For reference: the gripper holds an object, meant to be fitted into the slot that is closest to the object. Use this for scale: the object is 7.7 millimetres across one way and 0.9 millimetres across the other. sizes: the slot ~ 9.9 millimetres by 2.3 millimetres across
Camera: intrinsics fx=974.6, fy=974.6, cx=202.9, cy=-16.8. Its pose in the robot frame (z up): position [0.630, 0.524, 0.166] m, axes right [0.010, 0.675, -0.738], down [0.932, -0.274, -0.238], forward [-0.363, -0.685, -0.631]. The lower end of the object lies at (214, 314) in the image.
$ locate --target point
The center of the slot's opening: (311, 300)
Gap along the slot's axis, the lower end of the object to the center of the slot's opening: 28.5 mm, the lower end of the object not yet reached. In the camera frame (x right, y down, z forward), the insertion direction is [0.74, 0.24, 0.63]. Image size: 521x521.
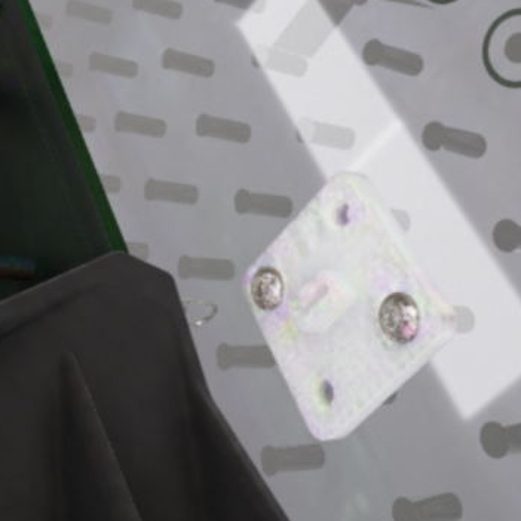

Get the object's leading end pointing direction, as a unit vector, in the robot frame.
[0.00, -0.08, -1.00]
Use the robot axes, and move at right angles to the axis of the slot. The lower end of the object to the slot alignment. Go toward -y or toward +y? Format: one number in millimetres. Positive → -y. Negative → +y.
2
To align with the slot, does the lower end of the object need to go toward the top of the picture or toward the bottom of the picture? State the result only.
Up
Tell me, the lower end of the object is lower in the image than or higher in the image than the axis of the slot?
Lower
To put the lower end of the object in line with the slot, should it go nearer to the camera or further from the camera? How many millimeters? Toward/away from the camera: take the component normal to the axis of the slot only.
2 mm further
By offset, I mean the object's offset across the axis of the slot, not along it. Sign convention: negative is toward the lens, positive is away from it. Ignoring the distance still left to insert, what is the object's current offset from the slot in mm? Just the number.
-2
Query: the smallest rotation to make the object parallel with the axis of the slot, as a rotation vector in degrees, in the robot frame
[5, 0, 0]
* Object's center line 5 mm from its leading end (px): (195, 314)
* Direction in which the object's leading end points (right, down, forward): [0.68, 0.26, 0.68]
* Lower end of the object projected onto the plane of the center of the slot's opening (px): (319, 318)
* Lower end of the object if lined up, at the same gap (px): (206, 295)
